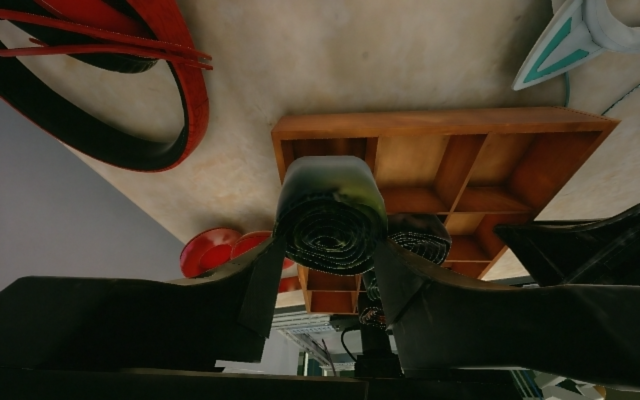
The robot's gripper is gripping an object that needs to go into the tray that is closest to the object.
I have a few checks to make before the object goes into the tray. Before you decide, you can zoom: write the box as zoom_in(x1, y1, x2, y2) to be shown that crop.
zoom_in(250, 30, 460, 240)
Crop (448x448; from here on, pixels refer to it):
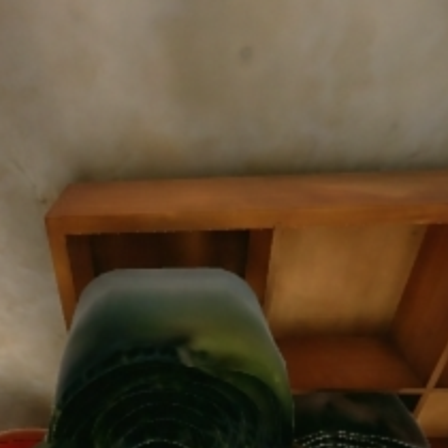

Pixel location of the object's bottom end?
(166, 347)

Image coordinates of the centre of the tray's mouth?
(169, 321)

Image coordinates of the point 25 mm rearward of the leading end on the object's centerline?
(166, 384)

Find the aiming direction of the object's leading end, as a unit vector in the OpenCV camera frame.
[0.04, -0.61, 0.79]

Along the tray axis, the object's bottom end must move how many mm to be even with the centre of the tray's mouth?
4.4 mm

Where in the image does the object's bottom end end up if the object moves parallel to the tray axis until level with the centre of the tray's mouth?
(166, 342)

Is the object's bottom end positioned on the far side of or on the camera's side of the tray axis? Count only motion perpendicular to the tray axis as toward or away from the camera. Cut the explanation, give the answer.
Far side

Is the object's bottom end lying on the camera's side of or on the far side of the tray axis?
Far side

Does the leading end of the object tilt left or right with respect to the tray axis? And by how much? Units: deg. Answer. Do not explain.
0°

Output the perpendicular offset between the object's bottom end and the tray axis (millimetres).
11.3
